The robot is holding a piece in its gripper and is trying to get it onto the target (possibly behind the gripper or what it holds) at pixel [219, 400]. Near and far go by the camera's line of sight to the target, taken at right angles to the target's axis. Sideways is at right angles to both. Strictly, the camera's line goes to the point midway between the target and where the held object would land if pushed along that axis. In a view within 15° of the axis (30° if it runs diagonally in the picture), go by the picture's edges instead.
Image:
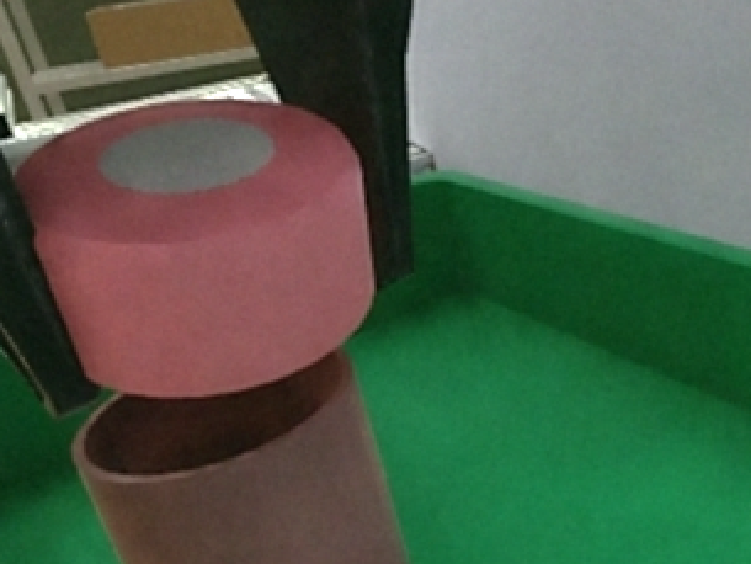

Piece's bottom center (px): [224, 298]
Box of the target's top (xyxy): [71, 336, 351, 483]
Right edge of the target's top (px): [350, 355]
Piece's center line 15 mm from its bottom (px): [204, 215]
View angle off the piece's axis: 55 degrees
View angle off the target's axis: 64 degrees
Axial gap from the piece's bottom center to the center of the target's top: 16.0 mm
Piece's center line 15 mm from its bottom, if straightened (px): [192, 207]
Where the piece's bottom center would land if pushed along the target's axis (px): [254, 386]
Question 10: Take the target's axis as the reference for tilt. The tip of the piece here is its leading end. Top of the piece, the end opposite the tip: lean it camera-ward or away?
Away
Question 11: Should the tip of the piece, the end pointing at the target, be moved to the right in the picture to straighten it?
Yes
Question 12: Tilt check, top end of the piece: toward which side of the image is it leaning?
Right
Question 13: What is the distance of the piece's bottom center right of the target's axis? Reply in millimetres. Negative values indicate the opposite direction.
5.5
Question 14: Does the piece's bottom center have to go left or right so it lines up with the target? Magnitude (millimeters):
5.5 mm left
